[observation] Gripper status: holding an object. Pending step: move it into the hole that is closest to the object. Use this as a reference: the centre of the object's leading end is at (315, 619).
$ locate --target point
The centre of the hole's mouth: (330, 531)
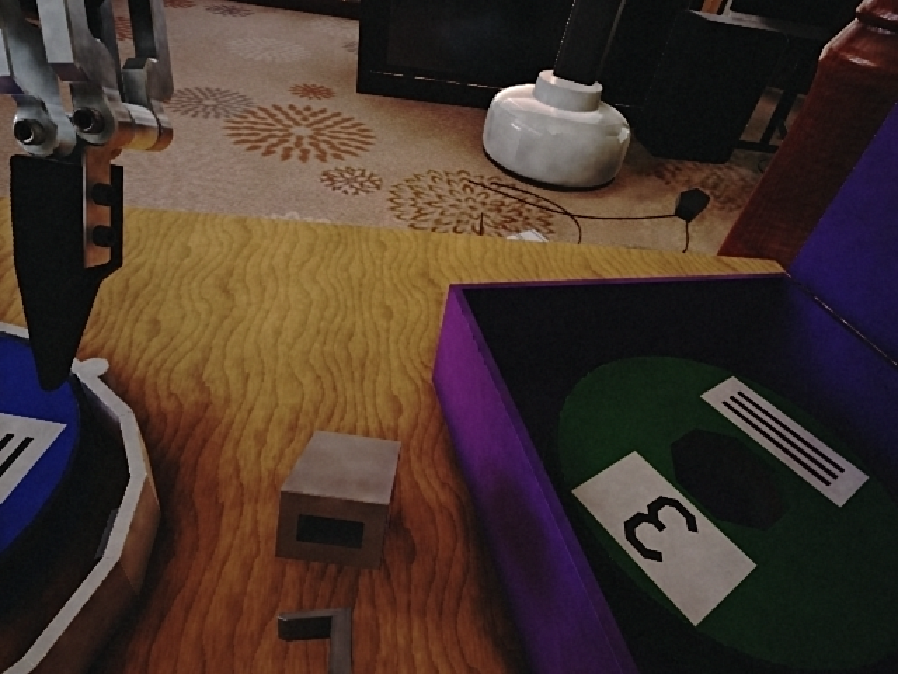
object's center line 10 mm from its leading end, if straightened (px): (302, 660)
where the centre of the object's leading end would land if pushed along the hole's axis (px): (346, 525)
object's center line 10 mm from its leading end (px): (311, 661)

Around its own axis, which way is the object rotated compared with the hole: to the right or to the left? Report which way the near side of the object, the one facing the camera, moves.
left
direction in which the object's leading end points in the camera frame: [-0.16, -0.23, 0.96]

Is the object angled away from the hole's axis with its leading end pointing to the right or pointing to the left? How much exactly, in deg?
9 deg left

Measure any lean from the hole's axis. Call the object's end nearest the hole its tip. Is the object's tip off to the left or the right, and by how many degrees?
The left, 9°

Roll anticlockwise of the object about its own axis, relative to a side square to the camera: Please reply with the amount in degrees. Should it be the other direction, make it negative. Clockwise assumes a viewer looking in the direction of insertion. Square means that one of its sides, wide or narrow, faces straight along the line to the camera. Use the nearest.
5
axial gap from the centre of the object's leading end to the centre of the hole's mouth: 32.2 mm

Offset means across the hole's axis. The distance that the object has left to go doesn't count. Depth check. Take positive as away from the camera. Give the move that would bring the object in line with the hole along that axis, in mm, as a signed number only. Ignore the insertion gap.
+3.0
